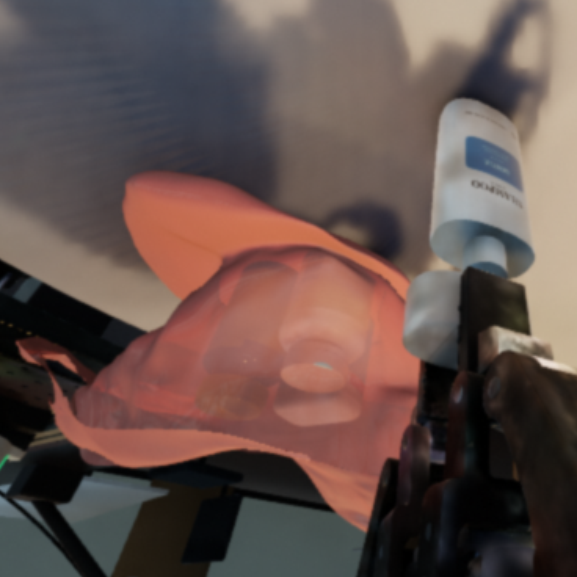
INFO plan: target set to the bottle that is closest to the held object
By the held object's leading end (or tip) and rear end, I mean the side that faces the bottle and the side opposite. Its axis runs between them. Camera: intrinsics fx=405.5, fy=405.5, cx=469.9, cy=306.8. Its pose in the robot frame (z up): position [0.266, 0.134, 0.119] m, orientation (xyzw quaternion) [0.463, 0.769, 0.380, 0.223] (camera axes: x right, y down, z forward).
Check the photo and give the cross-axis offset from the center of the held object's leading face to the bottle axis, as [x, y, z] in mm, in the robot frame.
[2.3, 8.0, 0.0]
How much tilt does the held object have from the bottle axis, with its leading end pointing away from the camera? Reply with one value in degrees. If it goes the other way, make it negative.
0
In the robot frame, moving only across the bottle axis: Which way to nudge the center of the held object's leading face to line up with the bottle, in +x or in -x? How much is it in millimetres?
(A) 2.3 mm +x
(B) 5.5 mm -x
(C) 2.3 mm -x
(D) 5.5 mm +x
A
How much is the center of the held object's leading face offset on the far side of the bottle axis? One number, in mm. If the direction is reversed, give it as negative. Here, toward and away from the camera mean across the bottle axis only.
-5.9
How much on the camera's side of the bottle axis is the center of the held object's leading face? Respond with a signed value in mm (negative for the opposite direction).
5.9
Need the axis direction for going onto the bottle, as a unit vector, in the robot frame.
[0.00, 0.00, -1.00]
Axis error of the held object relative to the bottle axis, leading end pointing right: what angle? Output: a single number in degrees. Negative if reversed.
0
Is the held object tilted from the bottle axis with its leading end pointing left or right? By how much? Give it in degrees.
0 degrees
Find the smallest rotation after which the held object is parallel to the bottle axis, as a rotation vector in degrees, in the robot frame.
[1, 0, 0]
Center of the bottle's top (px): (484, 277)
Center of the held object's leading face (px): (469, 302)
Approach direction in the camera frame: [-0.01, -0.79, 0.61]
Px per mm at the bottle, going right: 2.5
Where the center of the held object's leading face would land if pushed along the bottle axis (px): (469, 267)
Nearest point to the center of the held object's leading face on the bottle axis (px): (485, 312)
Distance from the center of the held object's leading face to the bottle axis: 8.3 mm
